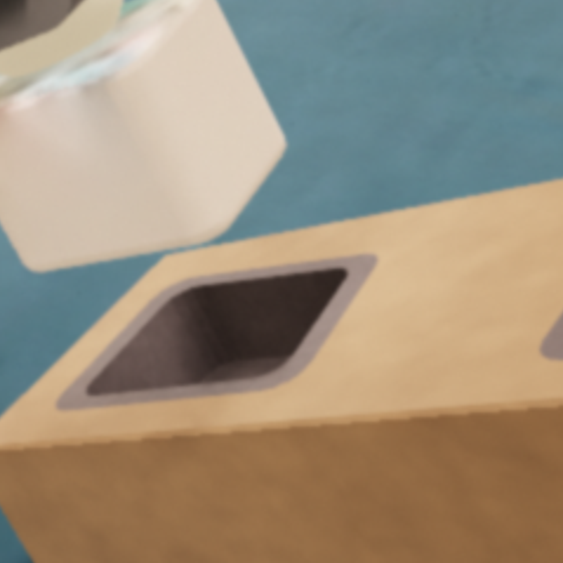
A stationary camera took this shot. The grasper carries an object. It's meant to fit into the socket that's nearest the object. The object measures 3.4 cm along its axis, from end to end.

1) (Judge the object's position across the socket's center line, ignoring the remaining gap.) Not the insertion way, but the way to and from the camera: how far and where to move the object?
19 mm farther from the camera

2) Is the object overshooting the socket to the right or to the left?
right
